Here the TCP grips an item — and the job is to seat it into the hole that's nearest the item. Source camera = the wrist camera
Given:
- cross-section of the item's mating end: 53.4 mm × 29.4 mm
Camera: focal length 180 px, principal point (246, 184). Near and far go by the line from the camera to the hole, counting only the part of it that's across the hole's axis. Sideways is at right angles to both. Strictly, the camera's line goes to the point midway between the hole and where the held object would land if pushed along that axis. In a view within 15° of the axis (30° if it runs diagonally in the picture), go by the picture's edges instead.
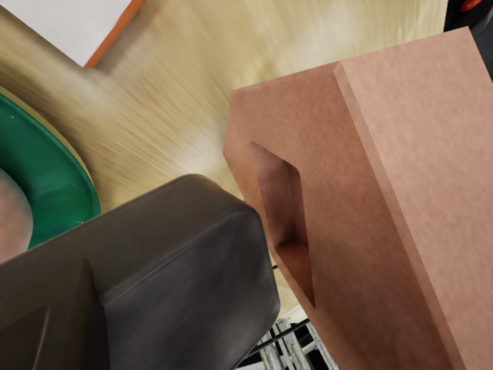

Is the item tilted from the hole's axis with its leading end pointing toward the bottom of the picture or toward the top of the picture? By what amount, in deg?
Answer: Up, 12.6 deg
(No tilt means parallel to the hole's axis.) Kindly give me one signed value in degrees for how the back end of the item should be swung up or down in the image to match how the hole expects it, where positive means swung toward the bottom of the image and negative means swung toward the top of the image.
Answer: -12.6°
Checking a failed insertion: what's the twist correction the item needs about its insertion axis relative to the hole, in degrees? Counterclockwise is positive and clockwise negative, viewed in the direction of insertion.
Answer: 1.7°
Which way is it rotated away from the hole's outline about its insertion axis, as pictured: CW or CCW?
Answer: CW
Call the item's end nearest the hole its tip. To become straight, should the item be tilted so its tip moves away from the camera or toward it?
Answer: It should be tilted so its tip moves toward the camera.
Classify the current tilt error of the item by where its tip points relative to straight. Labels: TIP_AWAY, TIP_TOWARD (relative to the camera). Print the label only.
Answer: TIP_AWAY
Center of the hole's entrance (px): (281, 224)
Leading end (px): (246, 241)
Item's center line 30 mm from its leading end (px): (161, 306)
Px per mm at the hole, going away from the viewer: 0.7
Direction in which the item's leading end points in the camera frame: [0.77, -0.44, 0.46]
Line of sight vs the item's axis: 71.9 deg
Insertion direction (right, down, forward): [0.92, -0.35, 0.18]
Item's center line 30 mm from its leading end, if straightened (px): (159, 279)
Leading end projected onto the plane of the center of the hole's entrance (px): (282, 226)
